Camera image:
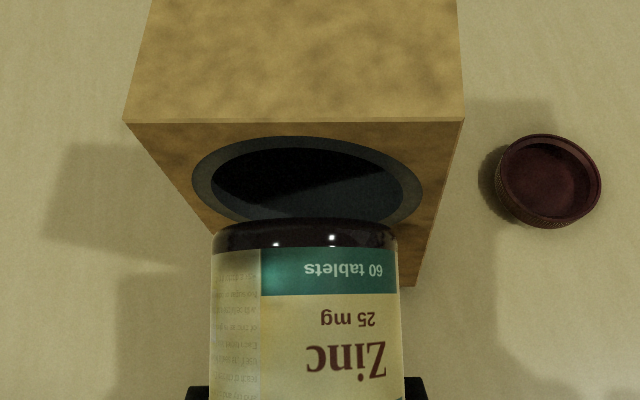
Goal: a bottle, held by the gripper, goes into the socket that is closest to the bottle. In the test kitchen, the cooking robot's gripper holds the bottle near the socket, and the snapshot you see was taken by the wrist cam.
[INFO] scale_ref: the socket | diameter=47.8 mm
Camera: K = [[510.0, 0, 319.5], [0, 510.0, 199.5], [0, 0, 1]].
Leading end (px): (304, 229)

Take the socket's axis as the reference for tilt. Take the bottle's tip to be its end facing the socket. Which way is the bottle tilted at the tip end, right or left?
Left
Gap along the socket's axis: 6.0 mm
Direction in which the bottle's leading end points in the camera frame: [-0.02, -0.98, 0.20]
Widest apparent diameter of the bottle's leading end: 177 px
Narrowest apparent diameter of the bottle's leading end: 25 px
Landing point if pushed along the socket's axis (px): (306, 208)
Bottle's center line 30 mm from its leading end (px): (306, 349)

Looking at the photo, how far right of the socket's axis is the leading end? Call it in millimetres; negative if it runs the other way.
0.0

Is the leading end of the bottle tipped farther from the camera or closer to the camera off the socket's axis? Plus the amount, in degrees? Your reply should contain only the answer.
Closer, 13°
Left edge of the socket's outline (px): (211, 189)
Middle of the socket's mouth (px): (307, 196)

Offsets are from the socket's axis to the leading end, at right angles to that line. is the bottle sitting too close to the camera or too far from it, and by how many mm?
too far from the camera, 7.3 mm

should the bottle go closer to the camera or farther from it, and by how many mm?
closer to the camera, 7.3 mm
